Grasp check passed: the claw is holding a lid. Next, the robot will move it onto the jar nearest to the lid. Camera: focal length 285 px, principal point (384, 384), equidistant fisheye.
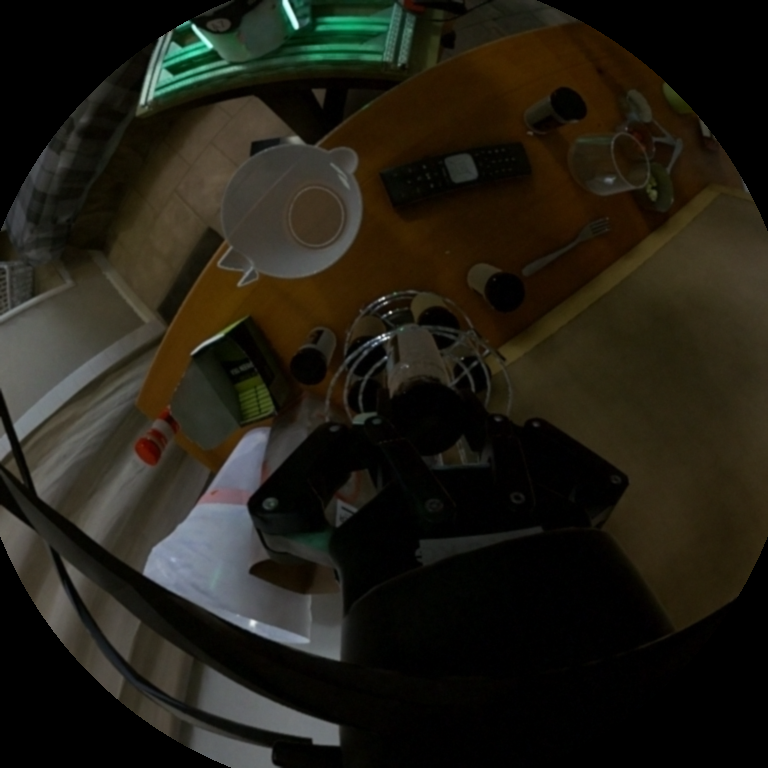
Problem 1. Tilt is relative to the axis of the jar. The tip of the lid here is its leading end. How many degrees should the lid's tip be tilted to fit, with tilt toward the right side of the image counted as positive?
3°
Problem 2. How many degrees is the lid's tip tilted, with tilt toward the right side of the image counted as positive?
-3°
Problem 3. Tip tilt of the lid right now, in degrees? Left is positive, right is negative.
+3°
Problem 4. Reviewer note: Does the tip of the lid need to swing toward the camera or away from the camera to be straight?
The tip needs to swing 14° toward the camera.
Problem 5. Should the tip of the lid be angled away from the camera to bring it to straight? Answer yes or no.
no
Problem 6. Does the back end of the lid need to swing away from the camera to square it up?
Yes
